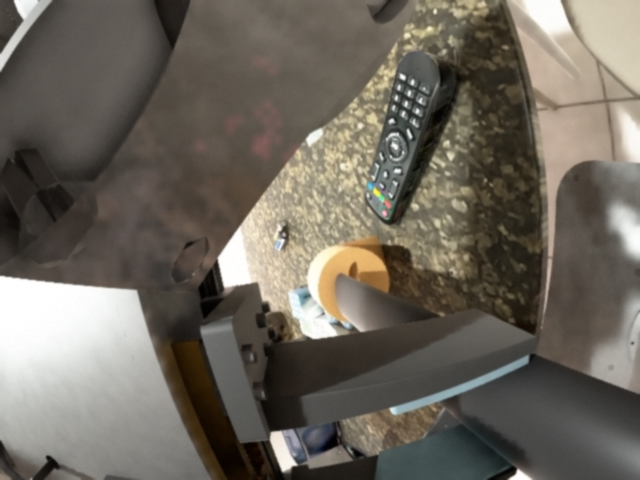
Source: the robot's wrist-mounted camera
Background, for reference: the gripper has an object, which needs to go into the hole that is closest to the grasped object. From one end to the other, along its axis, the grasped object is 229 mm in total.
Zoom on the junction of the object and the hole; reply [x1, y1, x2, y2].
[290, 220, 410, 340]
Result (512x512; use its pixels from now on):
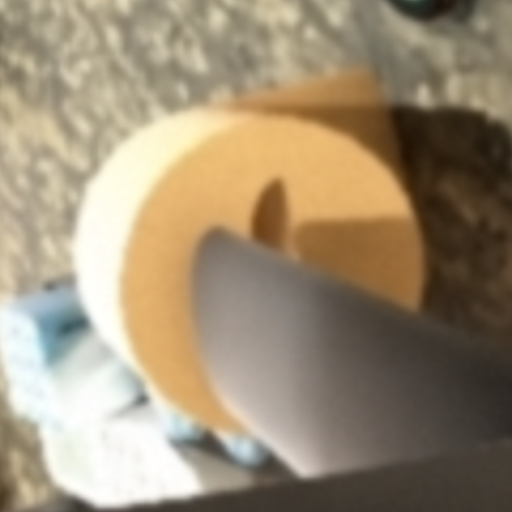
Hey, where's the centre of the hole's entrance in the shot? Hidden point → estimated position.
(276, 281)
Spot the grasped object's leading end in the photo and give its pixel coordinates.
(215, 328)
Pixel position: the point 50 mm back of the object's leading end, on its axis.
(303, 395)
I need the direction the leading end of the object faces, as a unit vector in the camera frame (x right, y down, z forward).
[-0.20, -0.02, 0.98]
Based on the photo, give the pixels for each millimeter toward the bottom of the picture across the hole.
5.0
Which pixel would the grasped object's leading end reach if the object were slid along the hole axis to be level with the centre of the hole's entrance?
(204, 321)
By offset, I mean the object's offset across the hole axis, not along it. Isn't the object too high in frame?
No
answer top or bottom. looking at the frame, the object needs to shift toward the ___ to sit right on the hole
top
